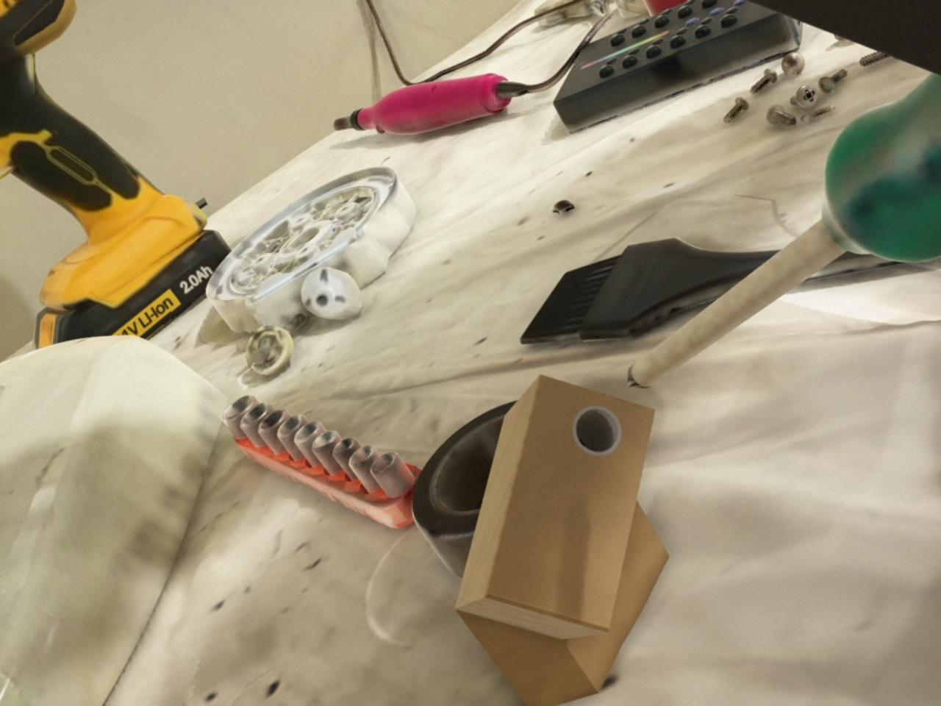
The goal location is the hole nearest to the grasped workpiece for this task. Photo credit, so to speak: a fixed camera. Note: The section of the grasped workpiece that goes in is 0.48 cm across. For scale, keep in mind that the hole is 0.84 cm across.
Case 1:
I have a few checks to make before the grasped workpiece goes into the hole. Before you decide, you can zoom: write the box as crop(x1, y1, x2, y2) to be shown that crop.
crop(520, 280, 710, 470)
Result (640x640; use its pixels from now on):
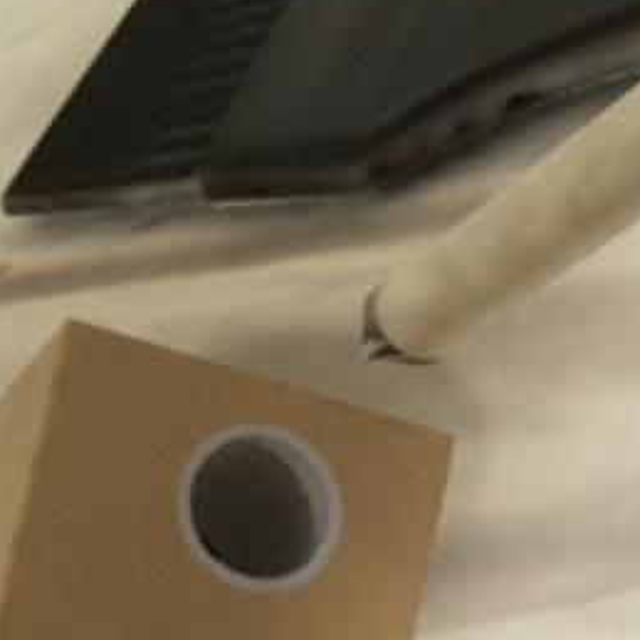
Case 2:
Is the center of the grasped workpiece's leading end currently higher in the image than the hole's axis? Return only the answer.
Yes
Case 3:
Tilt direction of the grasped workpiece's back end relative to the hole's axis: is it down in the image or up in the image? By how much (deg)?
0°
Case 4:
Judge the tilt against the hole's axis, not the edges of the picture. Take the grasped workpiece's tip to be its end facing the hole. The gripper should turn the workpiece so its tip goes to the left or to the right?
So the tip goes to the right.
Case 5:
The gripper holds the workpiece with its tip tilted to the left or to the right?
The tip is tilted to the left.
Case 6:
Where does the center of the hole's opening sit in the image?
(260, 507)
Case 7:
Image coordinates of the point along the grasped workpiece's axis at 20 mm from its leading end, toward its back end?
(523, 240)
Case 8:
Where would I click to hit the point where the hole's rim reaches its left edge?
(188, 504)
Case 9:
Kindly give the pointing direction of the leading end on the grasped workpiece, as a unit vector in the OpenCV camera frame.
[-0.21, 0.28, 0.94]
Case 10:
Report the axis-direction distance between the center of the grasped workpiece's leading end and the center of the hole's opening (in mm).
22.7 mm
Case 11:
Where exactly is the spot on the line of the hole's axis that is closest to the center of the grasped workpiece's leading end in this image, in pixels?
(381, 412)
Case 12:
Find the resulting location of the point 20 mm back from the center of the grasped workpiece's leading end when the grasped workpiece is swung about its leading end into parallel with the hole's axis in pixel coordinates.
(503, 238)
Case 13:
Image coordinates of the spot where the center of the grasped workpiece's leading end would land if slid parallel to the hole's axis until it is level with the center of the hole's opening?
(252, 449)
